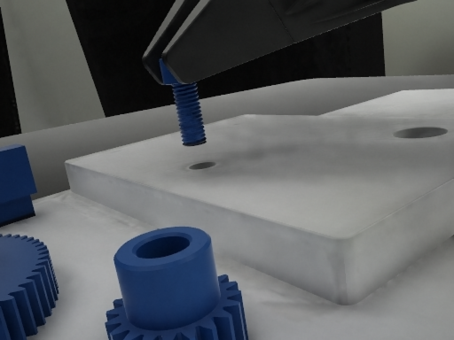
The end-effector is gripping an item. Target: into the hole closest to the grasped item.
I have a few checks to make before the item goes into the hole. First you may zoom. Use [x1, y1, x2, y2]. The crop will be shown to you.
[110, 80, 260, 230]
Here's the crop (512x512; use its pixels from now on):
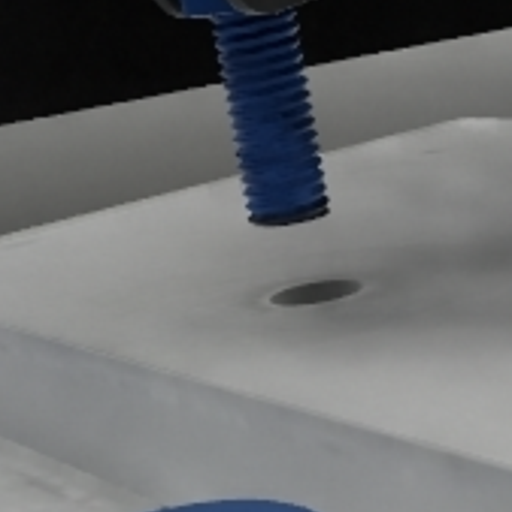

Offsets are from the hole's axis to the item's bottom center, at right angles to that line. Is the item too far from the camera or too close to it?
Too close to the camera, by 2.6 mm.

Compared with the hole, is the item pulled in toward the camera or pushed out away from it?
Pulled in

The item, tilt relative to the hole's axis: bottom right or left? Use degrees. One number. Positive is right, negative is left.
1

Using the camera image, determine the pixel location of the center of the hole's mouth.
(316, 291)

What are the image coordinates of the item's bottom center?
(290, 218)

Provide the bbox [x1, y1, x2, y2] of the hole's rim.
[270, 279, 362, 304]

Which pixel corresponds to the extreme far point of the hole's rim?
(314, 281)

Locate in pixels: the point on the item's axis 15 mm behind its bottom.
(261, 60)

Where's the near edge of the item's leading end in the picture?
(291, 225)

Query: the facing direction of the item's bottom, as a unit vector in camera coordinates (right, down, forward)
[0.16, 0.96, 0.25]

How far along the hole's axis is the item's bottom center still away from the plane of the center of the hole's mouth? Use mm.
8.1 mm

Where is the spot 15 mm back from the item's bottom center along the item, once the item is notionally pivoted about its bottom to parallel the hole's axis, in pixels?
(263, 60)

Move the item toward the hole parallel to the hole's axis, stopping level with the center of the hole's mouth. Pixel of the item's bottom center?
(303, 299)
